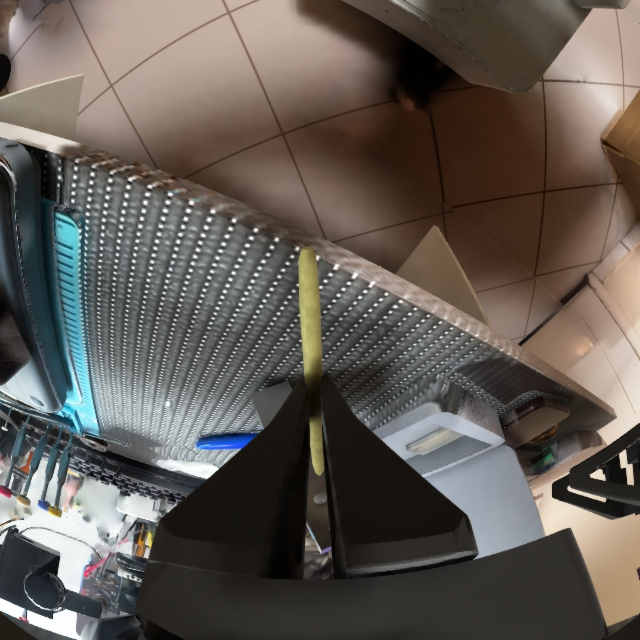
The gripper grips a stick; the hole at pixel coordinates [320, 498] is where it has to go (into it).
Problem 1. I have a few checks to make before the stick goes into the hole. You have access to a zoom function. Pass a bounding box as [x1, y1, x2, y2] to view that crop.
[280, 420, 380, 520]
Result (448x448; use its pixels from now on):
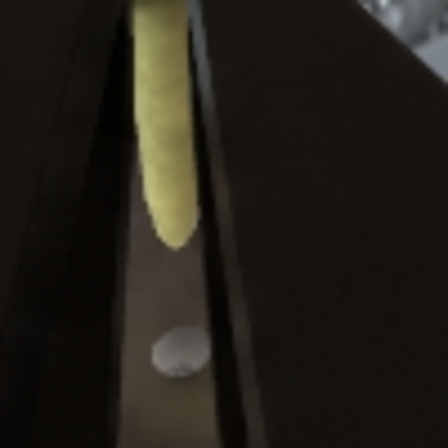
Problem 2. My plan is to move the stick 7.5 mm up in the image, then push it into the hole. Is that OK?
Not yet. That move goes the wrong way. Tilt the stick's rear end 15 degrees down in the image, pivoting on its leading end. Move the stick 7.5 mm down in the image. Then slide it straight in.
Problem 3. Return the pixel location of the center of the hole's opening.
x=181, y=351
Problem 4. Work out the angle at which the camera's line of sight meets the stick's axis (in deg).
32 degrees
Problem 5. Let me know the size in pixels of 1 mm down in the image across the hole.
8.1
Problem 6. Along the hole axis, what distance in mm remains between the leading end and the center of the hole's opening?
Unclear from nearly end-on: about 4 to 23 mm. A look from the side would settle it.
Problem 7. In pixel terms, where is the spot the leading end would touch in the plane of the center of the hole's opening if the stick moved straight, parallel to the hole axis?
x=178, y=291
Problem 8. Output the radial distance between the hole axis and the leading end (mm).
7.5 mm
